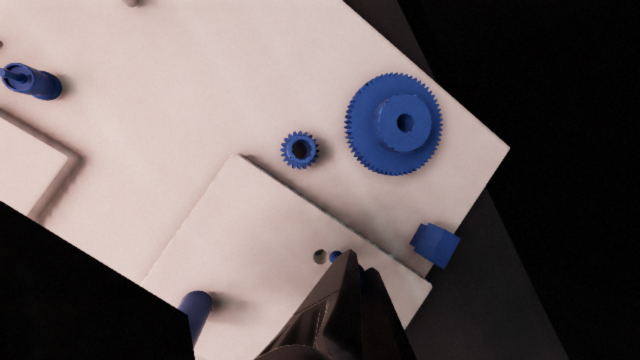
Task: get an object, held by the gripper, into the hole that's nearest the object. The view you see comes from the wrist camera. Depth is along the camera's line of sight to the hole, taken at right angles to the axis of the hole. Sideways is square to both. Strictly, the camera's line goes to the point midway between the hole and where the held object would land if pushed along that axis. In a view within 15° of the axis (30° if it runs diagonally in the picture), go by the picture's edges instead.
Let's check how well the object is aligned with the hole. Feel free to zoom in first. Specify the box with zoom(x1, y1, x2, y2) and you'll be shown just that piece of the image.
zoom(290, 210, 390, 310)
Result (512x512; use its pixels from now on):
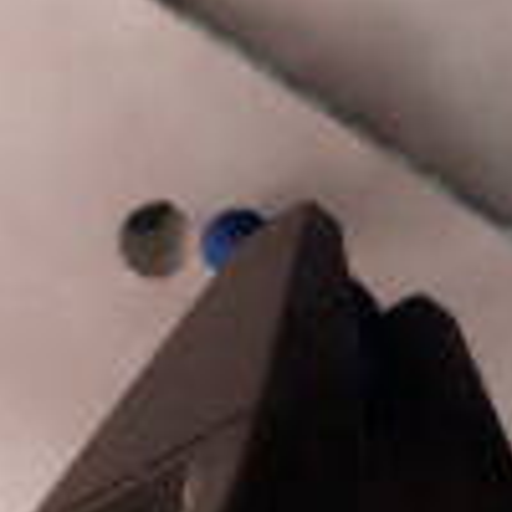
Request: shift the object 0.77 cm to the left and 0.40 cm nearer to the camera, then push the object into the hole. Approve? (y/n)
No. Swing the object's tail end 4° to the left, pivoting on its leading end. Then make that move, and slide it straight in.
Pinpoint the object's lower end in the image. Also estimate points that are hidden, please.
(234, 240)
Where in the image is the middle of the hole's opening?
(158, 240)
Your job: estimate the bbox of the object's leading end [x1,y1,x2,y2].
[200, 205, 268, 275]
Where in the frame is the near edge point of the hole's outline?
(140, 207)
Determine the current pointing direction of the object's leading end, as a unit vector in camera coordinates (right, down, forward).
[-0.23, -0.04, 0.97]
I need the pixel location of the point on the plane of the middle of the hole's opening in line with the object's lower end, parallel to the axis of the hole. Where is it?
(231, 235)
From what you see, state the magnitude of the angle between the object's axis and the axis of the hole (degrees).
5°
